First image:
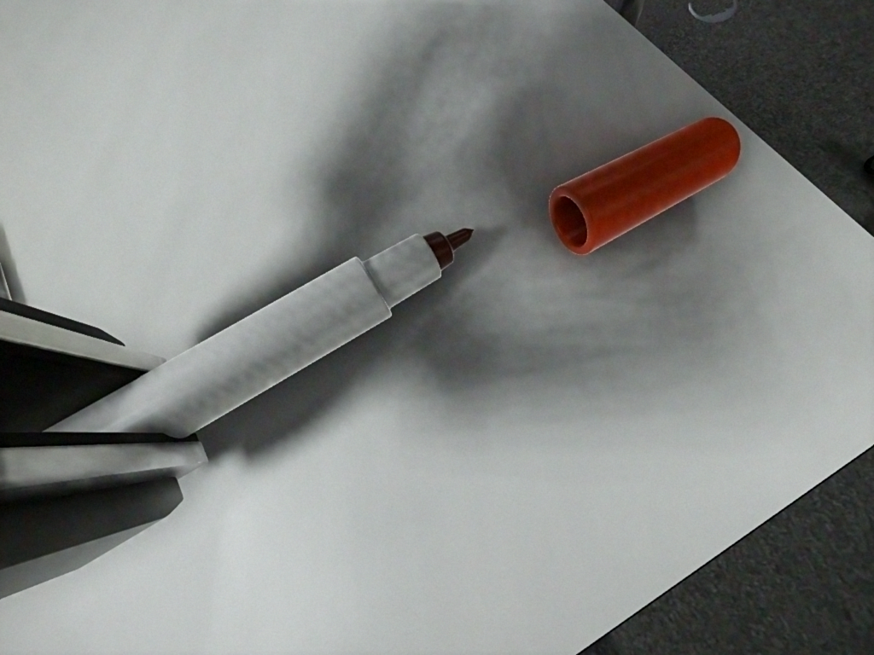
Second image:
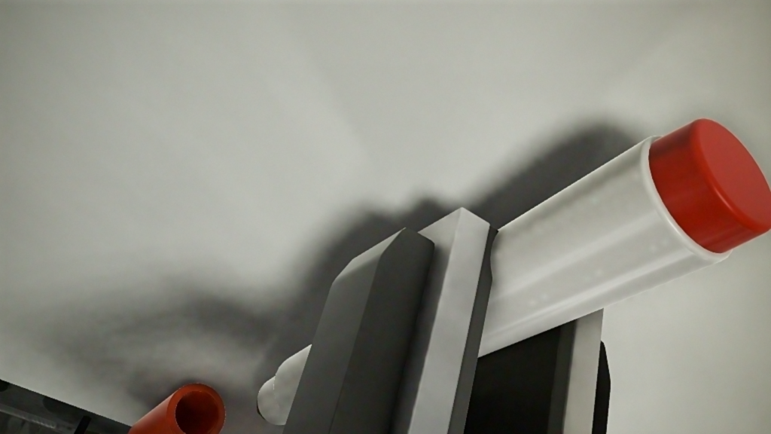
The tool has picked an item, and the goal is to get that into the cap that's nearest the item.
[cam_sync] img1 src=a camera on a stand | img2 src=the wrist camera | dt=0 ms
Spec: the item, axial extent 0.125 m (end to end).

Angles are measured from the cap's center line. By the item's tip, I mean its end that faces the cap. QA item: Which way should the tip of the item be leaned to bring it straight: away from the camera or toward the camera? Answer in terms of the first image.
The tip should be leaned 6° toward the camera.

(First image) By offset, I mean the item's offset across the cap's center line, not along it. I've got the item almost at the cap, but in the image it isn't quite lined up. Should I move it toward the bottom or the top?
bottom

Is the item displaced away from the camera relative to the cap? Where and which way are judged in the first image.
Yes

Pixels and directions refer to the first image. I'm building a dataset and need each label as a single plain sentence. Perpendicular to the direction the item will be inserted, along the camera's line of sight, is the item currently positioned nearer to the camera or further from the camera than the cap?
It is positioned further from the camera.

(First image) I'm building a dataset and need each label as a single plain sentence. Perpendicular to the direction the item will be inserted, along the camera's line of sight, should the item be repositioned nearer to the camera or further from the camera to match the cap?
It should be repositioned nearer to the camera.

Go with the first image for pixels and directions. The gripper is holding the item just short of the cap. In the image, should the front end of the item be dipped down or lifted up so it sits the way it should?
down
